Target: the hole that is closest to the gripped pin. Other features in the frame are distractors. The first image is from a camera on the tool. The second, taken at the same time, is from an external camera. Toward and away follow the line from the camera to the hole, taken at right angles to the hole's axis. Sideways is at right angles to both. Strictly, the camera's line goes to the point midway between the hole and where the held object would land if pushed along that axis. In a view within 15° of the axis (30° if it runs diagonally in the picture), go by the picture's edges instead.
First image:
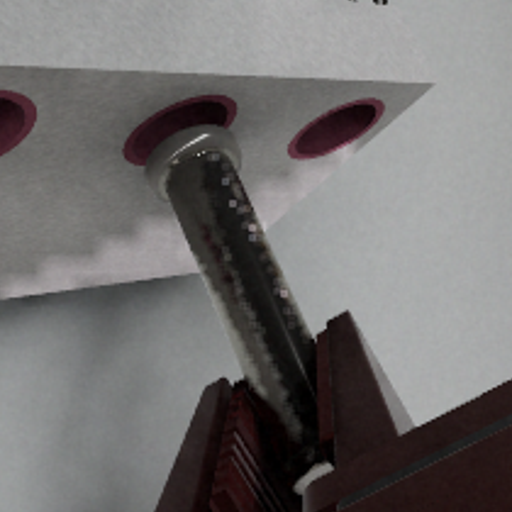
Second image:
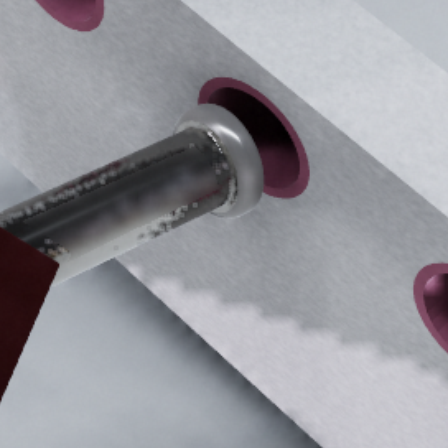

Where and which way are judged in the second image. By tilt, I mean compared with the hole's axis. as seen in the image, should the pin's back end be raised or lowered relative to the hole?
it should be lowered.
